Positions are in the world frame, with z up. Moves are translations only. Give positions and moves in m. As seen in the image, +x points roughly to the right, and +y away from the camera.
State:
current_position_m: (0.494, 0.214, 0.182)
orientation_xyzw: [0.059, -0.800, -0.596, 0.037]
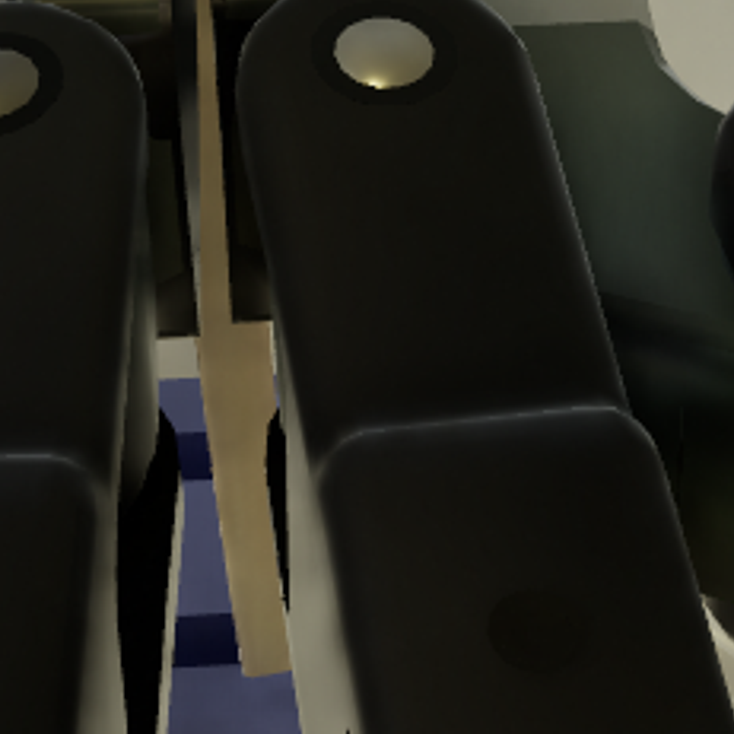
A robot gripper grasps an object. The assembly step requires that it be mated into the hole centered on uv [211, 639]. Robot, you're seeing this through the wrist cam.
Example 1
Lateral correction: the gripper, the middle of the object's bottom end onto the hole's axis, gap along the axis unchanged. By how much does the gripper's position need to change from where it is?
(-0.006, 0.004, 0.000)
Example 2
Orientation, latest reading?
[0.059, -0.800, -0.596, 0.037]
